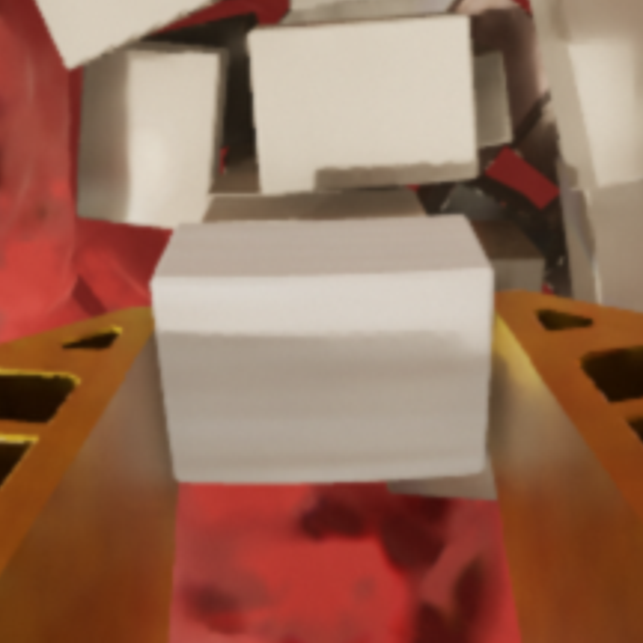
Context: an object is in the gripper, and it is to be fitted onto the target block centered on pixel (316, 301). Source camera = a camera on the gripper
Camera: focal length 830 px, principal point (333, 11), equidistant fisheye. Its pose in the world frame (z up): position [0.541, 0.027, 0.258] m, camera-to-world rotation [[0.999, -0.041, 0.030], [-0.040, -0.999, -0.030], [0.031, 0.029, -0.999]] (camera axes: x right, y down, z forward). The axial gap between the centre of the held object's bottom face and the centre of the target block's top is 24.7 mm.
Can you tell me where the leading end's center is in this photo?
(324, 317)
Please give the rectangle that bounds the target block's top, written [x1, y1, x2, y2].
[196, 212, 431, 380]
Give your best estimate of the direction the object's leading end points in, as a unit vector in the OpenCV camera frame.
[-0.02, -0.10, 0.99]
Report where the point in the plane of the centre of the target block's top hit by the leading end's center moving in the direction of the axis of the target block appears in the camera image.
(321, 256)
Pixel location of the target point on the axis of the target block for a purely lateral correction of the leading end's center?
(319, 370)
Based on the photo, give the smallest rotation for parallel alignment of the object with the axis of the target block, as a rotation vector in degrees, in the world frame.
[-4, 1, 0]
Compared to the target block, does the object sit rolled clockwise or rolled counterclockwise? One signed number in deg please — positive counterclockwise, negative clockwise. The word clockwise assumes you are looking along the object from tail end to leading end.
-1
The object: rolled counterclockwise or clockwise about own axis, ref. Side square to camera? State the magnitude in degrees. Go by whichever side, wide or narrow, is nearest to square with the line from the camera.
1° counterclockwise
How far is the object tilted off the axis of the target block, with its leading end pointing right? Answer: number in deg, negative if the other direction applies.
+1
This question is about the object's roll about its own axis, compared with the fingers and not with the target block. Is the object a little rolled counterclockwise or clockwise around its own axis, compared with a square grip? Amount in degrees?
1° clockwise
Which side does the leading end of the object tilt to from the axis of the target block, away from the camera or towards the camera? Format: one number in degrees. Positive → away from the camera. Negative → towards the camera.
-4
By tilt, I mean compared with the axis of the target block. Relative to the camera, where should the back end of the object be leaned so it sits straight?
Toward the camera
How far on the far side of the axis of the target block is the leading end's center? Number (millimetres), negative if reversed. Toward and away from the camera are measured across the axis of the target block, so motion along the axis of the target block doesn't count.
-7.5
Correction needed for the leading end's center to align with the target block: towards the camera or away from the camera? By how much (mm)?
7.5 mm away
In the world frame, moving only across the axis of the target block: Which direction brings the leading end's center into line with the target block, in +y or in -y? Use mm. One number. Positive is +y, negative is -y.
-7.5
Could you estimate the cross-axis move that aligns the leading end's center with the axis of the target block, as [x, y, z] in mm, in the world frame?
[-1.0, -7.5, 0.0]
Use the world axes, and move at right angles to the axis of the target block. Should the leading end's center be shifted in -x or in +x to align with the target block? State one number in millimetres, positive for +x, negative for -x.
-1.0
